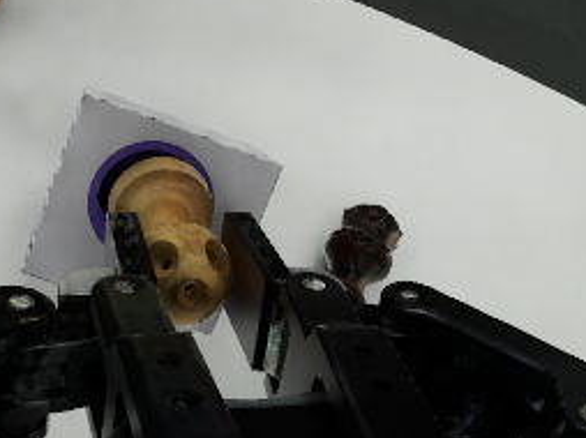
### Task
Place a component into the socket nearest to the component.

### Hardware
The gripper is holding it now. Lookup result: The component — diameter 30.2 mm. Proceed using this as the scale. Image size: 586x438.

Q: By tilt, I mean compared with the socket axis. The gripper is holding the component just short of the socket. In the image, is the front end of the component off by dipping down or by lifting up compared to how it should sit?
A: up

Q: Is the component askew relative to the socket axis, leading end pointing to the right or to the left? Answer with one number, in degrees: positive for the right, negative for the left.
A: -3

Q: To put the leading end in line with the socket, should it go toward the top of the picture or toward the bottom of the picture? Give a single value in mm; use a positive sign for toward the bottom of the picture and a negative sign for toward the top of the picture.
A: 1
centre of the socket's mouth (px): (151, 203)
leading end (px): (159, 204)
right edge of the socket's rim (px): (205, 204)
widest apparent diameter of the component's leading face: 103 px
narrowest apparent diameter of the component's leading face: 94 px
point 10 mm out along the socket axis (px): (154, 212)

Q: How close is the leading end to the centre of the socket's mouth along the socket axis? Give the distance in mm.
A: Can't tell exactly from nearly end-on: about 0 to 10 mm. A look from the side would settle it.
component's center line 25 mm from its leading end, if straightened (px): (168, 227)
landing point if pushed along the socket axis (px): (157, 201)
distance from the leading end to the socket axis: 2 mm
